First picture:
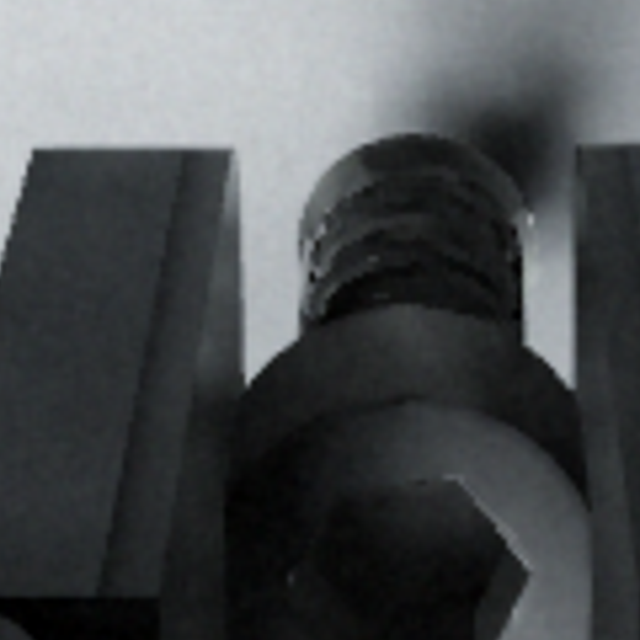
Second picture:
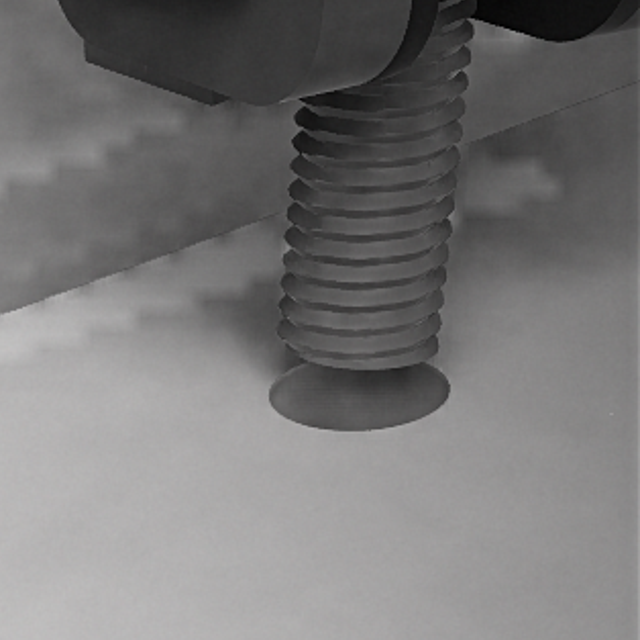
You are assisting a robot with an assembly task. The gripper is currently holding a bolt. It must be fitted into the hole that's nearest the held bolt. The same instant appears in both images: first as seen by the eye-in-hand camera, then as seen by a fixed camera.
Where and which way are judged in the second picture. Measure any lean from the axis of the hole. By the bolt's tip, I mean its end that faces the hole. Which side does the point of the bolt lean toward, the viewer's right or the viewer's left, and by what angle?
The viewer's left, 5°

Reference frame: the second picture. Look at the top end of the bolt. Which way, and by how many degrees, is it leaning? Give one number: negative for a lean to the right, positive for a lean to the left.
-5°

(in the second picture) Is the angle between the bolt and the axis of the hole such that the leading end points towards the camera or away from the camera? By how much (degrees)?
towards, 5 degrees

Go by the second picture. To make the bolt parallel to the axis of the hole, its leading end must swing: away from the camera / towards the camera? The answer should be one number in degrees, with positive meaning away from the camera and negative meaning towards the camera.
5

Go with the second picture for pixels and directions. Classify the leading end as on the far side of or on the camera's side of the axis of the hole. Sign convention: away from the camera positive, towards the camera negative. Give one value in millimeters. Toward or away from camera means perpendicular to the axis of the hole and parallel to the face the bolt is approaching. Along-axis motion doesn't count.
0.4

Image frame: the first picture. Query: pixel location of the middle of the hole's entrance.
[417, 247]

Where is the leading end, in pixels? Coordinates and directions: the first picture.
[413, 263]

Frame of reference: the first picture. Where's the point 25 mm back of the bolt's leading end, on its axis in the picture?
[406, 541]

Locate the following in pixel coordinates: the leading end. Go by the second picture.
[356, 343]

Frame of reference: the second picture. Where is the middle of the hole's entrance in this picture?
[358, 389]

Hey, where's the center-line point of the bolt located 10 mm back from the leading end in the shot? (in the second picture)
[373, 161]

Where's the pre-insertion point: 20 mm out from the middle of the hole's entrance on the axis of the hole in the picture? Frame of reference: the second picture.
[359, 31]

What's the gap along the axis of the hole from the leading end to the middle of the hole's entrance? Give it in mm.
2.5 mm

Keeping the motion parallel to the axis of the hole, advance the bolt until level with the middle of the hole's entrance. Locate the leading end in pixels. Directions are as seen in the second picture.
[356, 385]

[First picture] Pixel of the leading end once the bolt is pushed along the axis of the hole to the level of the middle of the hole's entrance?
[422, 237]

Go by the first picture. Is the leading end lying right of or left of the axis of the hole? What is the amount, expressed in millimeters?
0.0 mm

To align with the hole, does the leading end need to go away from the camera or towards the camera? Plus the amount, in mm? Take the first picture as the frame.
away, 0.5 mm

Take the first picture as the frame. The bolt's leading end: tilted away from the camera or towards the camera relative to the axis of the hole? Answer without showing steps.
away
